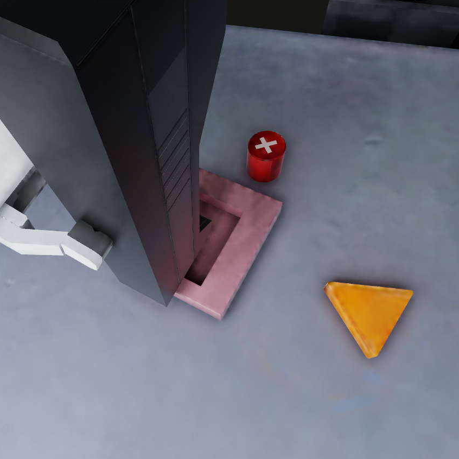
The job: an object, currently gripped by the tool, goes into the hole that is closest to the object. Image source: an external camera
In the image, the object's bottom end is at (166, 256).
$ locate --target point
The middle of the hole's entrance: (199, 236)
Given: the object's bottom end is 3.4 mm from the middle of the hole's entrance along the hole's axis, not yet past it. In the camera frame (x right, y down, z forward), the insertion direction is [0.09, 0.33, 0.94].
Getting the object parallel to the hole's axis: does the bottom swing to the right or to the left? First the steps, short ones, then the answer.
Bottom at (166, 256)
50 mm back along its center line: (159, 228)
If it were straight, that would be at (152, 226)
The difference has a component of 5.9 px to the right
At about 1.56 px/mm, that's 5.9 / 1.56 = 3.8 mm
Its back end leans asin(3.8 / 50) = 4° that way, so its bottom points to the left
So: Right
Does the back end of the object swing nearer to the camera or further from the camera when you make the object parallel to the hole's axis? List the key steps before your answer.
If it were straight, the object would be seen about 25° from end-on
It's seen about 22° from end-on
Its back end leans 25 - 22 = 3° nearer to the camera, so its bottom points further from the camera
So: Further
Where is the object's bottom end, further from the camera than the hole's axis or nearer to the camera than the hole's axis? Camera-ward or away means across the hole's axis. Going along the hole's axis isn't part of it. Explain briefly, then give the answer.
Bottom at (166, 256), hole at (199, 236)
Gap along the axis ≈ 3.4 mm
Pushed straight in, it lands at (167, 258)
Its miss has a component of 10.9 px nearer to the camera
Scale that way ≈ 1.15 px/mm
Offset = 10.9 / 1.15 = 9.5 mm
So: Nearer
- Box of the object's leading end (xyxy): [120, 209, 210, 307]
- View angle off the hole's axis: 26°
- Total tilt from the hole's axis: 5°
